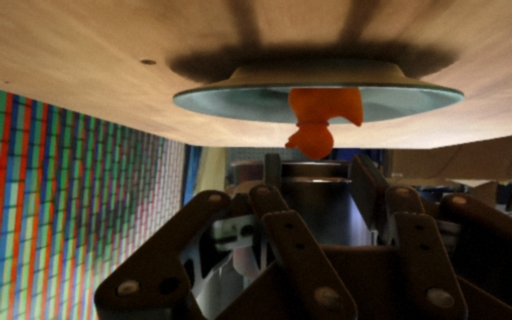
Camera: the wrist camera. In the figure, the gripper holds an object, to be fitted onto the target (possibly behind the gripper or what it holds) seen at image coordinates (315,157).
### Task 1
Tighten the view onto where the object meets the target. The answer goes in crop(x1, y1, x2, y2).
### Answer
crop(210, 100, 430, 320)
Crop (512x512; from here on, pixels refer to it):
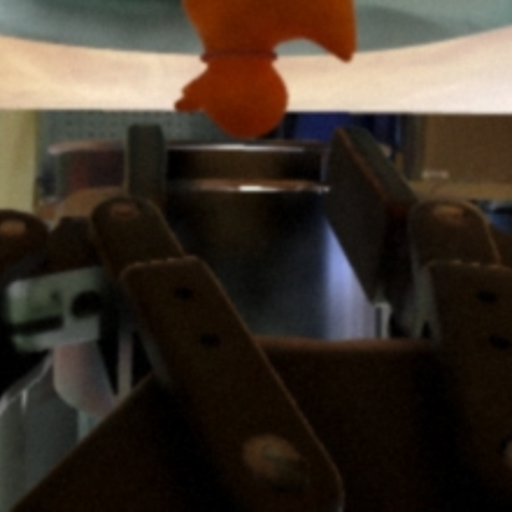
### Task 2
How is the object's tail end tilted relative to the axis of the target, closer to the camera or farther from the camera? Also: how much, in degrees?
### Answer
1 deg closer
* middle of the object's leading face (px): (214, 147)
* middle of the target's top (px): (245, 134)
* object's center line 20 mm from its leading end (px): (214, 216)
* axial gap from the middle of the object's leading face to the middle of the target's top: 3.7 mm
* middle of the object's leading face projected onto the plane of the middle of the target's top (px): (214, 134)
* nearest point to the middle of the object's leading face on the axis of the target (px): (245, 147)
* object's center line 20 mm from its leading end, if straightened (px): (213, 216)
